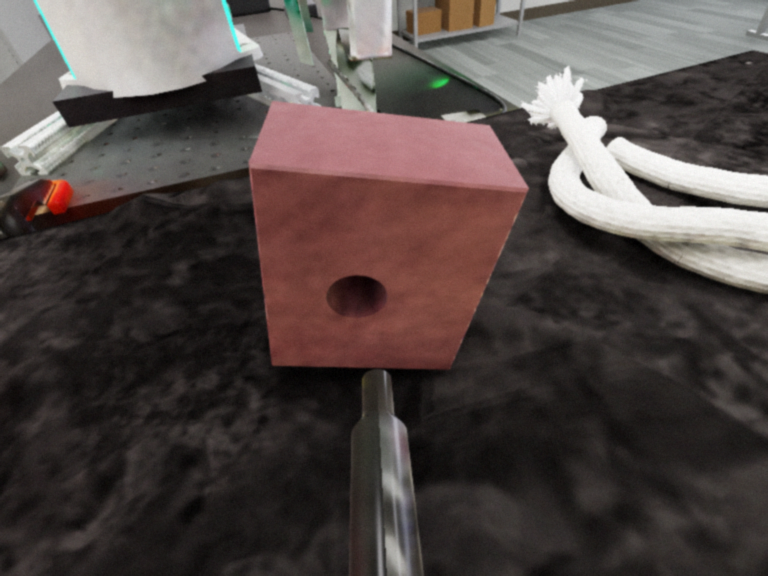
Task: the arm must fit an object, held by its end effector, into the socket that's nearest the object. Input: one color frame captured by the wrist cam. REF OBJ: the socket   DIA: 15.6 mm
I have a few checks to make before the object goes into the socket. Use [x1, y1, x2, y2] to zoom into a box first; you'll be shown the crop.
[190, 166, 600, 576]
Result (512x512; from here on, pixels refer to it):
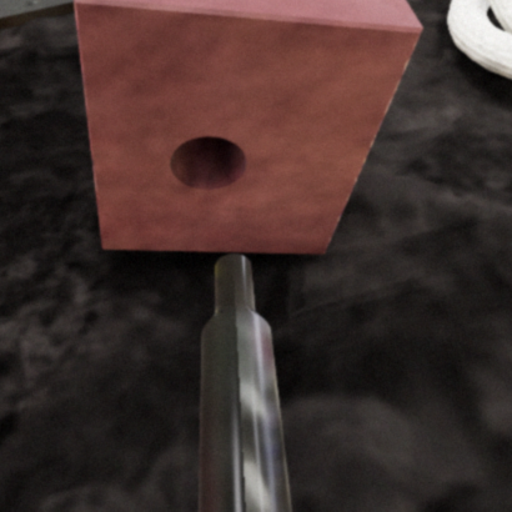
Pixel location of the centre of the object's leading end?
(233, 266)
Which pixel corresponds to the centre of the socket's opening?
(208, 164)
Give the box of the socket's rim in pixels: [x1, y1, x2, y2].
[170, 136, 246, 189]
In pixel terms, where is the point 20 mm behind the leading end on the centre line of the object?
(238, 379)
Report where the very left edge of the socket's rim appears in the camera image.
(170, 166)
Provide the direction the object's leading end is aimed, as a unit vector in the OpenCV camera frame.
[-0.05, -0.56, 0.83]
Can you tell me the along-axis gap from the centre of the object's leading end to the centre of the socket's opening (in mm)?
25.5
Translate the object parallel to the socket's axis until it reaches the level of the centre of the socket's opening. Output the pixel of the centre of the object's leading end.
(226, 157)
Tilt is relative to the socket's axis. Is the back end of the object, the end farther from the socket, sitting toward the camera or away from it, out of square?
Toward the camera
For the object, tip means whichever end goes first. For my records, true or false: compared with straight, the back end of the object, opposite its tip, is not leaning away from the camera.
True
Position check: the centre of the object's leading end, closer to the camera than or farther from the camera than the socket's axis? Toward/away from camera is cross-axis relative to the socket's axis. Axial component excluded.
closer
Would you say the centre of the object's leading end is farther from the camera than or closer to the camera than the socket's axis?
closer
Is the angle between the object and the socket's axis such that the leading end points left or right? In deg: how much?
0.7° right
